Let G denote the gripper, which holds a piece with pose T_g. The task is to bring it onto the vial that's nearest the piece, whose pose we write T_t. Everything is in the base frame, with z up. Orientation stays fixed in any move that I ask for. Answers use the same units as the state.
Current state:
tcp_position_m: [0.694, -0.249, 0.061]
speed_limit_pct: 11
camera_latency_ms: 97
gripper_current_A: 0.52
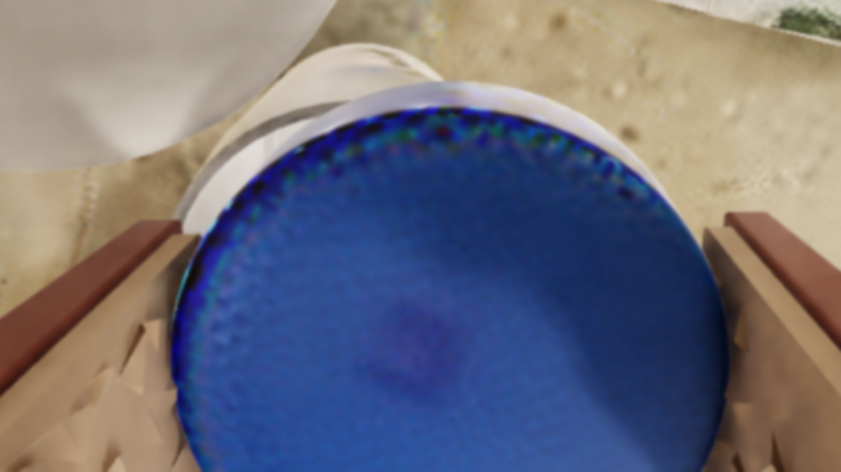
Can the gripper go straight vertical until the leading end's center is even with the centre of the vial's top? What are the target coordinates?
[0.694, -0.249, 0.051]
